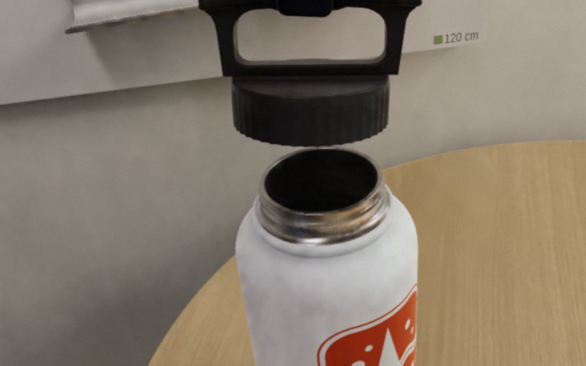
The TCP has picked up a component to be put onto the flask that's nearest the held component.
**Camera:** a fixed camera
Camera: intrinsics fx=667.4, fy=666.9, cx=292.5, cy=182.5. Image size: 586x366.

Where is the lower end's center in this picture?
(310, 121)
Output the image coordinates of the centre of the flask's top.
(320, 177)
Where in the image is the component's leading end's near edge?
(313, 147)
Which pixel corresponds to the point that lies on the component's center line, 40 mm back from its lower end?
(309, 30)
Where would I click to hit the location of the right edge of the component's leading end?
(387, 119)
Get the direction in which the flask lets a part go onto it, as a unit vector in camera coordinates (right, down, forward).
[0.09, 0.82, 0.56]
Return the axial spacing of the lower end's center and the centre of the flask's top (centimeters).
3.0 cm
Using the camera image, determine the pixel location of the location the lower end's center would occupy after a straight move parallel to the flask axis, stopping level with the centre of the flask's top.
(315, 176)
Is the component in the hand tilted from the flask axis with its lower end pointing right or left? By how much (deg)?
left, 4°
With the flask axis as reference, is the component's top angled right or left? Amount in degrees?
right, 4°
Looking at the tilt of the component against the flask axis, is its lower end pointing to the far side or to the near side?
near side
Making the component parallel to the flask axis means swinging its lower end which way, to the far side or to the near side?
far side
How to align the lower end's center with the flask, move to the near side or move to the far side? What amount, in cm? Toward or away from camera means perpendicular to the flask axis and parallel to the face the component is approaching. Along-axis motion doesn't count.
near side, 0.1 cm
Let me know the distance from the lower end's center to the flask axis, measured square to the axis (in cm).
0.2 cm
